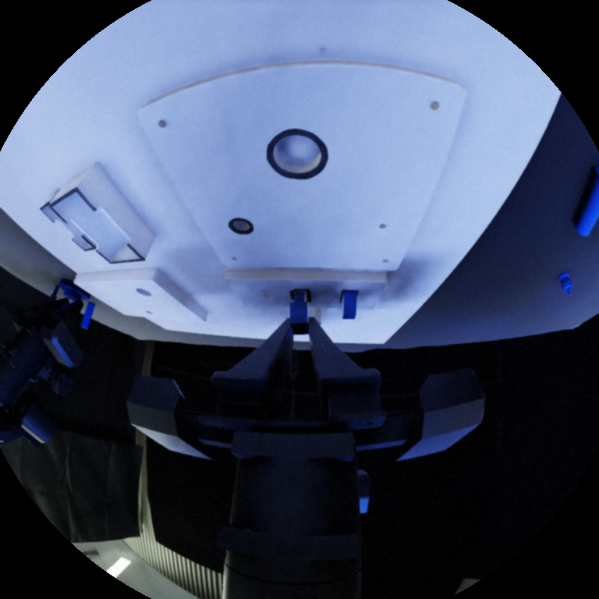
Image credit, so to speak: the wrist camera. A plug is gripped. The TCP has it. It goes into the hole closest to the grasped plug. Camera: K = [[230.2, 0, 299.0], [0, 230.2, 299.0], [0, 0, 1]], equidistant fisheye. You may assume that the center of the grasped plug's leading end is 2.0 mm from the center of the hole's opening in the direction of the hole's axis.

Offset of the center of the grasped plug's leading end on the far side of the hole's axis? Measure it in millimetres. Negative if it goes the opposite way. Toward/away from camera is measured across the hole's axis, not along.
-2
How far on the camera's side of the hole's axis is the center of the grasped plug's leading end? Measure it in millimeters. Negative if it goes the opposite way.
2
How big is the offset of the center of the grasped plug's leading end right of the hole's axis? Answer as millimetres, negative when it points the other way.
-1
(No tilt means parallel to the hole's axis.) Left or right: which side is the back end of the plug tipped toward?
Right
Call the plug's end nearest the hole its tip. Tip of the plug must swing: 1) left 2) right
2
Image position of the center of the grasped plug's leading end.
[300, 297]
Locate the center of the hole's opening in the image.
[301, 295]
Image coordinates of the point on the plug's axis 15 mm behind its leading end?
[300, 314]
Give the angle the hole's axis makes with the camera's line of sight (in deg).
65.2
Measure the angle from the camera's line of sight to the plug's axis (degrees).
59.0
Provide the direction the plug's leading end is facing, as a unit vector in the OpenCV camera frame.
[0.00, -0.86, 0.51]
